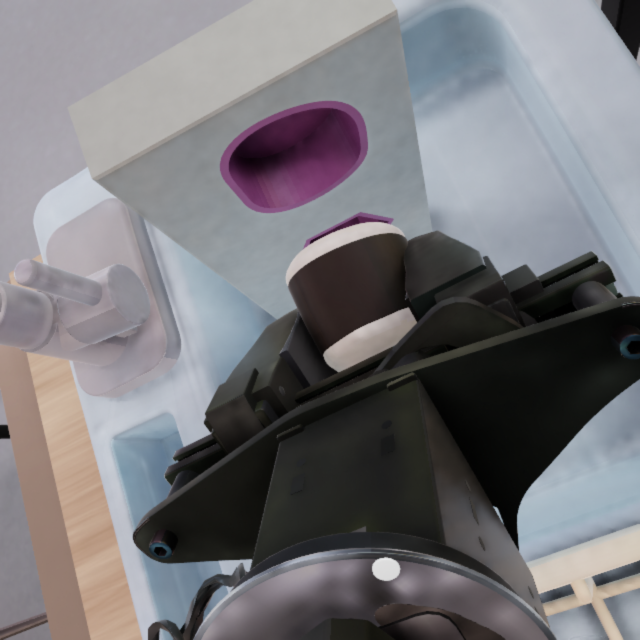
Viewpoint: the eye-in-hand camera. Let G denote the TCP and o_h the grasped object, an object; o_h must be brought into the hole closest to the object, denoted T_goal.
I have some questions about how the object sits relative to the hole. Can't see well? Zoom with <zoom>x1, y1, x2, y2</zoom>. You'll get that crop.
<zoom>190, 30, 540, 380</zoom>
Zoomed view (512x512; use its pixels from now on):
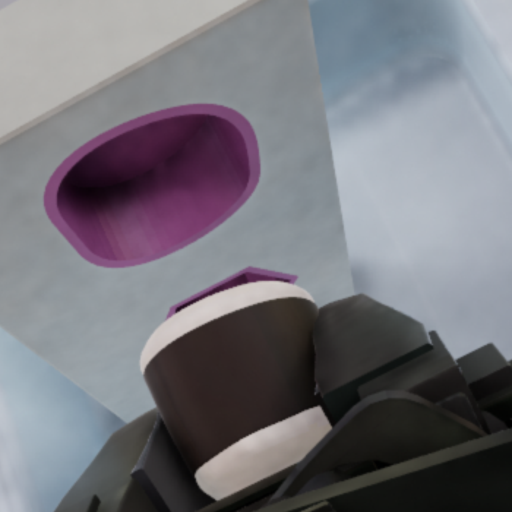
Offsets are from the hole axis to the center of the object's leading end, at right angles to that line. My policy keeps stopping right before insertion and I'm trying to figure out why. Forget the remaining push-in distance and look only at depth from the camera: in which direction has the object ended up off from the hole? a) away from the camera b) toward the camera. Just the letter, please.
a
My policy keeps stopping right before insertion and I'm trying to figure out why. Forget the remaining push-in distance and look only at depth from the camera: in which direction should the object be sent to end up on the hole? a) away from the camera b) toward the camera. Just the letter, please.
b
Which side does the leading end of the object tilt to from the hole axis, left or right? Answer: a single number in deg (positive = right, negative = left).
+0.4
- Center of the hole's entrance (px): [156, 192]
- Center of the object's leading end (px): [218, 323]
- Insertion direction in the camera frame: [-0.39, -0.87, 0.31]
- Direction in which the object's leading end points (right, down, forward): [-0.39, -0.87, 0.29]
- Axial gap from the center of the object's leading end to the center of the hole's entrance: 3.03 cm
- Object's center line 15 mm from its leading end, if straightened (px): [250, 390]
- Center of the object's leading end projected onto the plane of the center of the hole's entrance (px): [157, 197]
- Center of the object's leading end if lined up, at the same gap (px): [217, 319]
